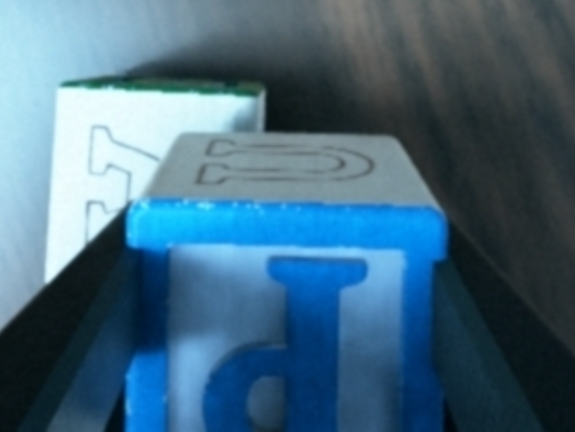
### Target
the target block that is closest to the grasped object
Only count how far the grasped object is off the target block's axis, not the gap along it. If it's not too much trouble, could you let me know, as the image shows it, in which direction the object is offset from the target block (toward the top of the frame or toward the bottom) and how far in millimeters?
Toward the bottom of the frame, 5.4 mm
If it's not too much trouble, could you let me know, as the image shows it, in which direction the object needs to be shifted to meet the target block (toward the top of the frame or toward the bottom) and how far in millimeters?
Toward the top of the frame, 5.4 mm
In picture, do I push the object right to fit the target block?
No
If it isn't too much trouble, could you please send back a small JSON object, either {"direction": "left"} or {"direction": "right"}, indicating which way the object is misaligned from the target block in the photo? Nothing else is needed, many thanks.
{"direction": "right"}
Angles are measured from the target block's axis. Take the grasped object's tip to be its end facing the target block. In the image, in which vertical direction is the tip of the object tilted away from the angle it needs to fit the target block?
Up
